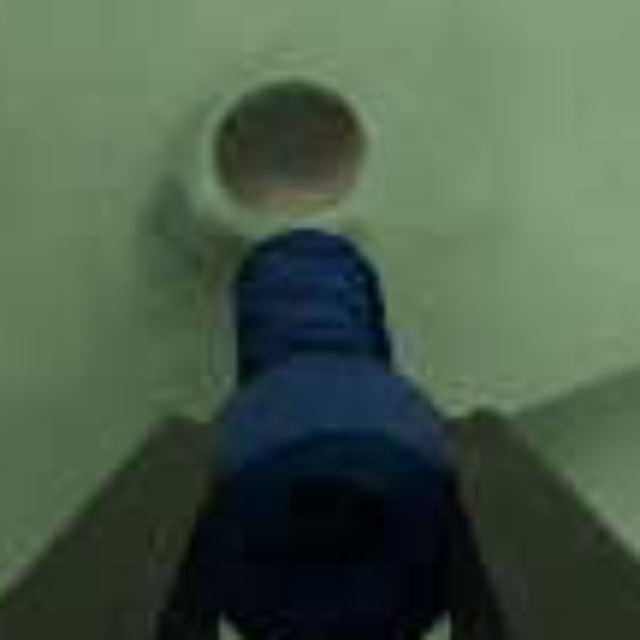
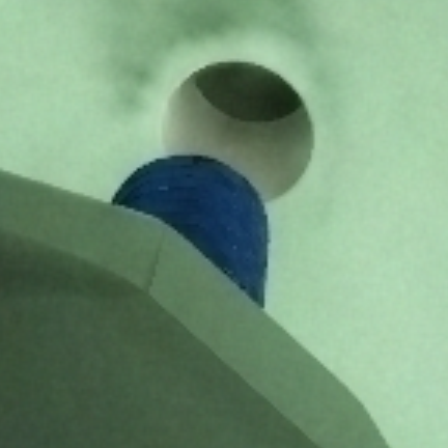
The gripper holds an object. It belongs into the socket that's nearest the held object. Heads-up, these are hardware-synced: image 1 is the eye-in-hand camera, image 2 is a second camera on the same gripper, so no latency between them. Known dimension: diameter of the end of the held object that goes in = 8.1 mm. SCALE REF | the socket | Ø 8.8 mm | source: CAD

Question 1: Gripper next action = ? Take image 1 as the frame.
Shift the object 2 mm towards the camera. Then push it straight in.
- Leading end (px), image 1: [307, 295]
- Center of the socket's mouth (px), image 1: [290, 153]
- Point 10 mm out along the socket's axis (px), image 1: [301, 224]
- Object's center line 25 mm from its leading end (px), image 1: [332, 519]
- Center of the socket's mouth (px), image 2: [236, 135]
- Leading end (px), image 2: [187, 229]
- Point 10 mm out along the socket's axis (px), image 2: [219, 205]
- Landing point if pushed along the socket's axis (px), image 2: [219, 114]
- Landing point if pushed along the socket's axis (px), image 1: [288, 177]
